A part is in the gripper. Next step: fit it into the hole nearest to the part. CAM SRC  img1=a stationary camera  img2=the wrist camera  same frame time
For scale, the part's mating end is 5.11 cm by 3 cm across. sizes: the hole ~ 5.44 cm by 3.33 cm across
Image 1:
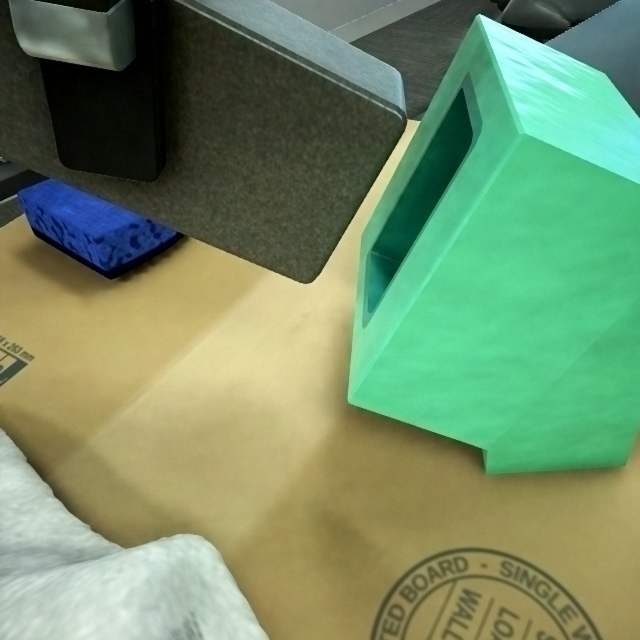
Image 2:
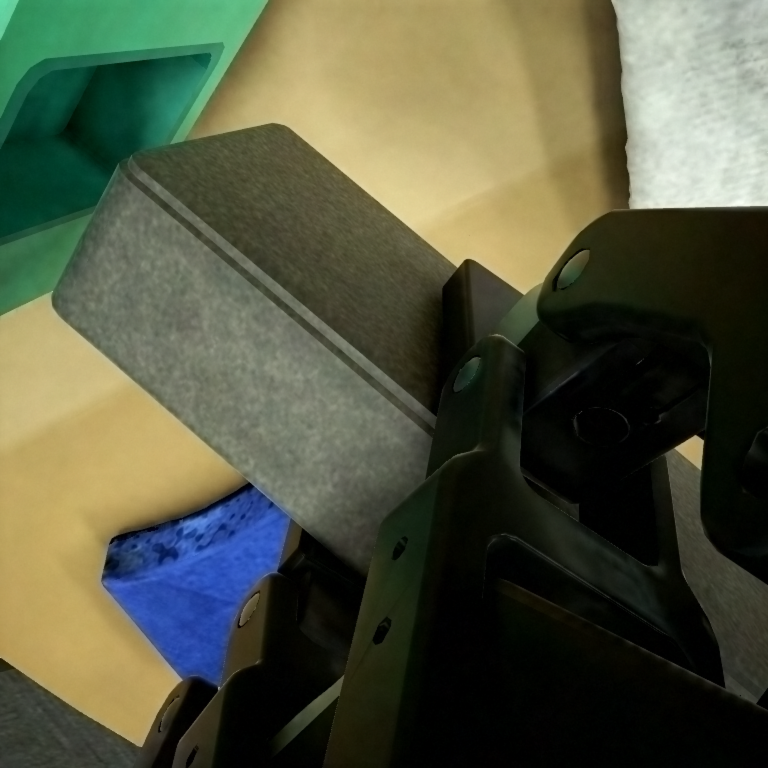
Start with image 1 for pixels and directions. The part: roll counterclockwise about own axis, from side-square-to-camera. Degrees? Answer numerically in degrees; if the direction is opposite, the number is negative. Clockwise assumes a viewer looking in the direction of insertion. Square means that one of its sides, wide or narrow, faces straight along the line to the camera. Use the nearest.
-25
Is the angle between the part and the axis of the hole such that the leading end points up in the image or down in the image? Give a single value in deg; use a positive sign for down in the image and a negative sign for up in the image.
3
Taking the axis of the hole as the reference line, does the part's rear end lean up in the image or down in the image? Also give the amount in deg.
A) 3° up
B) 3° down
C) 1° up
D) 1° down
A
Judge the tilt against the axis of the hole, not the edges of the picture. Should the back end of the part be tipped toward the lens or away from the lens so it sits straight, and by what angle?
Away from the lens, 3°
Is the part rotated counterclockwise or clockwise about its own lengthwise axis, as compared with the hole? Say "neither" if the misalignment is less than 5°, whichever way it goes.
neither
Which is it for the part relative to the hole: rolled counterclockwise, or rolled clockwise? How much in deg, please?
1° counterclockwise
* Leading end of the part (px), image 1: (359, 185)
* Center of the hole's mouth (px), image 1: (412, 206)
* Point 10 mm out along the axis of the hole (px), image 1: (377, 192)
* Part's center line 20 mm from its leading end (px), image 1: (286, 151)
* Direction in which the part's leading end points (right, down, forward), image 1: [0.90, 0.36, 0.23]
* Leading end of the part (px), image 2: (169, 201)
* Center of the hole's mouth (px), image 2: (97, 143)
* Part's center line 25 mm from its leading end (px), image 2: (285, 297)
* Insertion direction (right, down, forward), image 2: [-0.77, -0.63, -0.05]
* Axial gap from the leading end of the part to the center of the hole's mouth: 14.9 mm
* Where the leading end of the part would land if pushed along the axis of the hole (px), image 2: (98, 143)
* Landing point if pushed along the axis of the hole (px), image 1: (412, 207)
